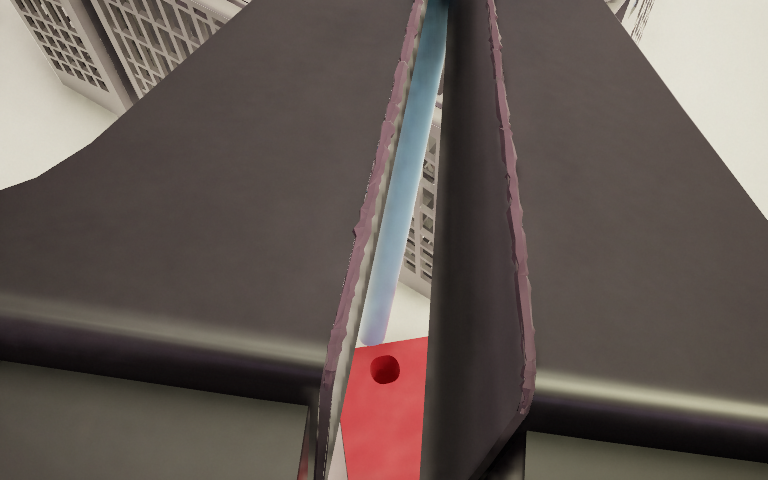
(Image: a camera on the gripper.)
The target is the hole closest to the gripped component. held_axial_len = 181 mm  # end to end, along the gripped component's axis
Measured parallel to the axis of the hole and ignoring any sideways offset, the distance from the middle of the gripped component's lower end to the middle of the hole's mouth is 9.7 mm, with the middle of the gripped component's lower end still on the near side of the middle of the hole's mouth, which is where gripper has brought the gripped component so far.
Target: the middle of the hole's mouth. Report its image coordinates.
[385, 369]

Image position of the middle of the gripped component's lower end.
[371, 334]

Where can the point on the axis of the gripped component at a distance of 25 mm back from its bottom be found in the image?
[377, 303]

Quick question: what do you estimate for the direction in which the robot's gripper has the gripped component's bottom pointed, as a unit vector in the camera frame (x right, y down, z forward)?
[-0.07, 0.42, 0.91]

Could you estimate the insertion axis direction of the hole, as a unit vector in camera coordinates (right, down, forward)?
[0.05, 0.46, 0.88]

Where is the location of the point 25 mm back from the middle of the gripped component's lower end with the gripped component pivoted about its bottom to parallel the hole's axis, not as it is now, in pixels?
[365, 298]

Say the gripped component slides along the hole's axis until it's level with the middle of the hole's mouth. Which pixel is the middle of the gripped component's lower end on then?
[373, 346]

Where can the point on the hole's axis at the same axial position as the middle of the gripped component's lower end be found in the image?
[383, 358]

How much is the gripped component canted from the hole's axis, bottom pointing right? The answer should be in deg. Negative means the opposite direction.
-6

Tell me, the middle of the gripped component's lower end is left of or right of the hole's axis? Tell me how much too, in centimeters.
0.23 cm left

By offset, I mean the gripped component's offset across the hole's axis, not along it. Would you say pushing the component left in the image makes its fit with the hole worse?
Yes

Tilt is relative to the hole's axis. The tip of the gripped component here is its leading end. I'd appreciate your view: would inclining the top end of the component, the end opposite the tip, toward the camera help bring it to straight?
No

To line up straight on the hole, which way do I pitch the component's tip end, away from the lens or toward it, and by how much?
Toward the lens, 4°

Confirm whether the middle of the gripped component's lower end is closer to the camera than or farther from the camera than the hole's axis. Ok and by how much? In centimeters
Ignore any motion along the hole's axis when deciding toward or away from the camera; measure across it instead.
0.74 cm farther

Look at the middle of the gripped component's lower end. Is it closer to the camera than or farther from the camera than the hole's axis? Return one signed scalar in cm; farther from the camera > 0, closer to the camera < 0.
0.74
